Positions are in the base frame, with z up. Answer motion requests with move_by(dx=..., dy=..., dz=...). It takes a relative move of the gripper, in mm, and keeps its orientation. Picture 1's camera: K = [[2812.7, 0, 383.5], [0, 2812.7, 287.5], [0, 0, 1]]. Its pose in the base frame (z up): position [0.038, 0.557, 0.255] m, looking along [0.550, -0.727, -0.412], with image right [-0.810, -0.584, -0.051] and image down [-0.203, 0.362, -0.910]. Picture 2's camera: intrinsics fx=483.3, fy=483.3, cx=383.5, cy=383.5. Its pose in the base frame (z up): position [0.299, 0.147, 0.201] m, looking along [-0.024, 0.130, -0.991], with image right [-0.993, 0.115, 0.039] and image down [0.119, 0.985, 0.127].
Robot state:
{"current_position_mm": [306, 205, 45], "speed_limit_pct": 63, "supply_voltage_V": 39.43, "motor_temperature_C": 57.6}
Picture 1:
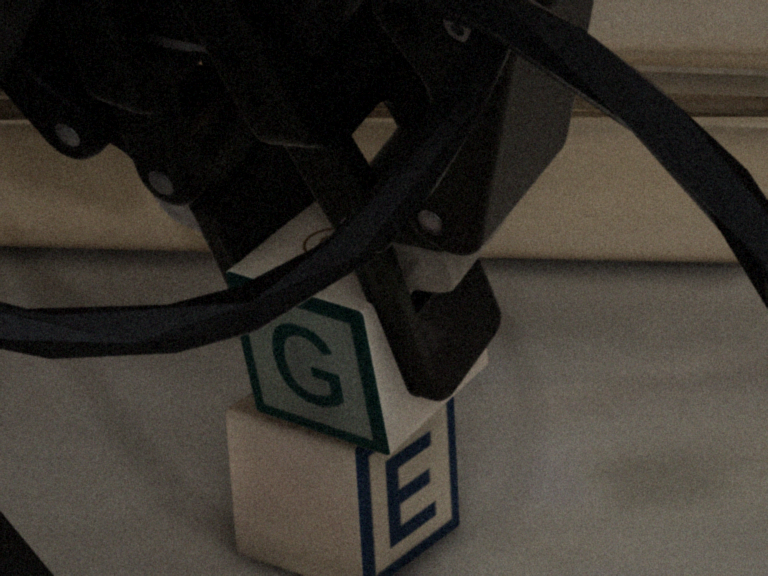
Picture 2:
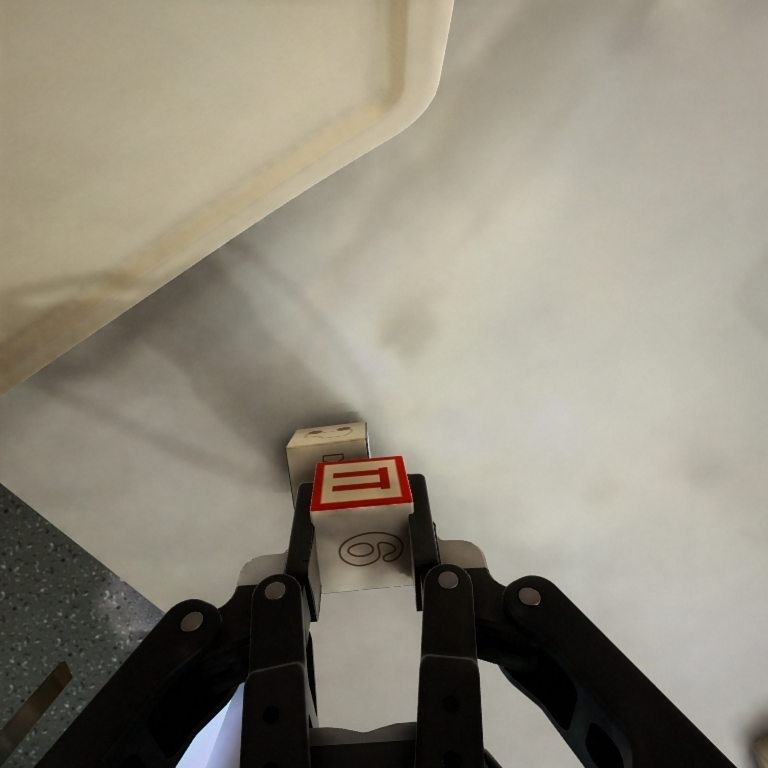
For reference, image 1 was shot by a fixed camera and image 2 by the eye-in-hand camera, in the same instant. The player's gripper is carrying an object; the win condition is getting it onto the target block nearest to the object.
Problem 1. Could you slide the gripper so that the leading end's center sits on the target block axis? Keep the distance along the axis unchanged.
move_by(dx=11, dy=-4, dz=0)

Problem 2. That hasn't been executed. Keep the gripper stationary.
move_by(dx=0, dy=0, dz=0)

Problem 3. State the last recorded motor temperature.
57.6 C
